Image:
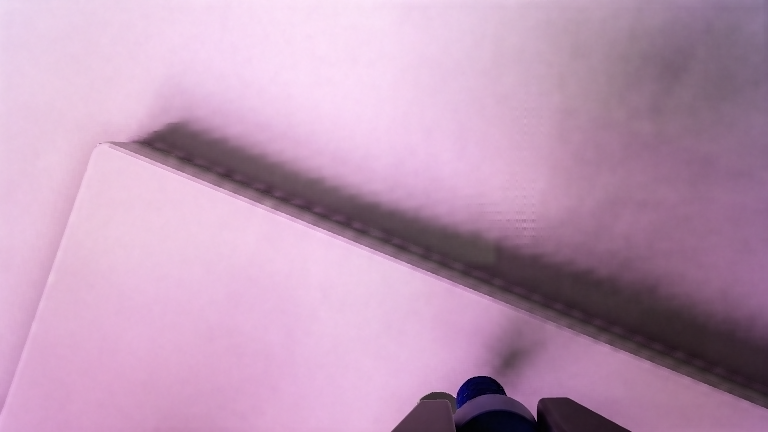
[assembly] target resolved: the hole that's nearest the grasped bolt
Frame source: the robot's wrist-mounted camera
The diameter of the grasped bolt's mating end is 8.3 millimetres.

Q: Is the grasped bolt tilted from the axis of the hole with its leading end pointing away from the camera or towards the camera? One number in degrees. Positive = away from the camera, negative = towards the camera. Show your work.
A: If it were straight, the grasped bolt would be seen about 17° from end-on
It's seen about 15° from end-on
Its back end leans 17 - 15 = 2° towards the camera, so its leading end points away from the camera
=> 2

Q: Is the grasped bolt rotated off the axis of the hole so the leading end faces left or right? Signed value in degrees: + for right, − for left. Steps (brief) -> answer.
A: Leading end at (481, 399)
10 mm back along its center line: (486, 417)
If it were straight, that would be at (482, 419)
The difference has a component of 3.6 px right
At about 6.68 px/mm, that's 3.6 / 6.68 = 0.5 mm
Its back end leans asin(0.5 / 10) = 3° that way, so its leading end points left
=> -3

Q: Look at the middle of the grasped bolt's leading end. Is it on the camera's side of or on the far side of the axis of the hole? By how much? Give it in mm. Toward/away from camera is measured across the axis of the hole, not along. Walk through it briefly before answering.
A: Leading end at (481, 399), hole at (439, 417)
Gap along the axis ≈ 6.7 mm
Pushed straight in, it lands at (480, 388)
Its miss has a component of 31.7 px towards the camera
Scale that way ≈ 5.68 px/mm
Offset = 31.7 / 5.68 = 5.6 mm
=> 5.6 mm to the camera's side

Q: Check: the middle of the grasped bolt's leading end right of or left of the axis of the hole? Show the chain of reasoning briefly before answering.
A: Leading end at (481, 399), hole at (439, 417)
Gap along the axis ≈ 6.7 mm
Pushed straight in, it lands at (480, 388)
Its miss has a component of 40.2 px right
Scale that way ≈ 5.82 px/mm
Offset = 40.2 / 5.82 = 6.9 mm
=> right
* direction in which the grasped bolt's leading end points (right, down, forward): [0.05, -0.03, 1.00]
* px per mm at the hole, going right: 5.8
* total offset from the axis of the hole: 8.9 mm
